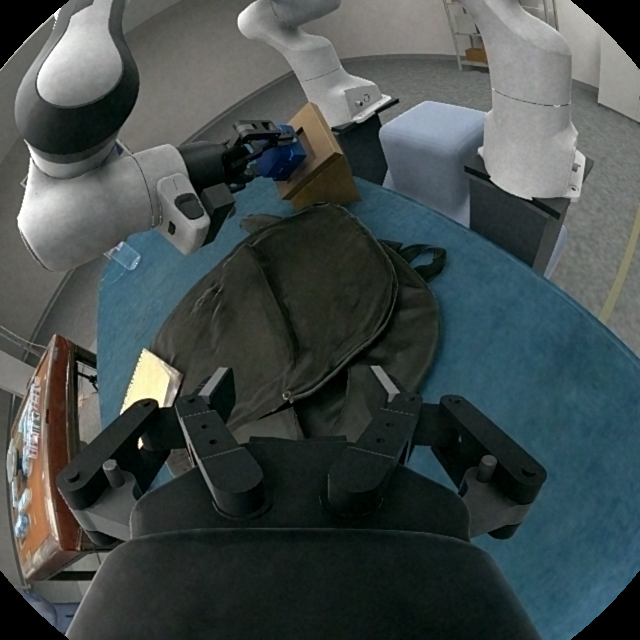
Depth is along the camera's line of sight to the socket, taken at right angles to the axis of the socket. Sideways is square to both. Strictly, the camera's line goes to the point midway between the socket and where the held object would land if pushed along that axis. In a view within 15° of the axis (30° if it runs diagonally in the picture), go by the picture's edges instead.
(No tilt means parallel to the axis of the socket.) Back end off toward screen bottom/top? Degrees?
Toward screen bottom, 8°

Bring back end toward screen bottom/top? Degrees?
Toward screen top, 8°

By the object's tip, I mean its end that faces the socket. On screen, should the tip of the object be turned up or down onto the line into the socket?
down

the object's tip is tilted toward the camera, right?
yes
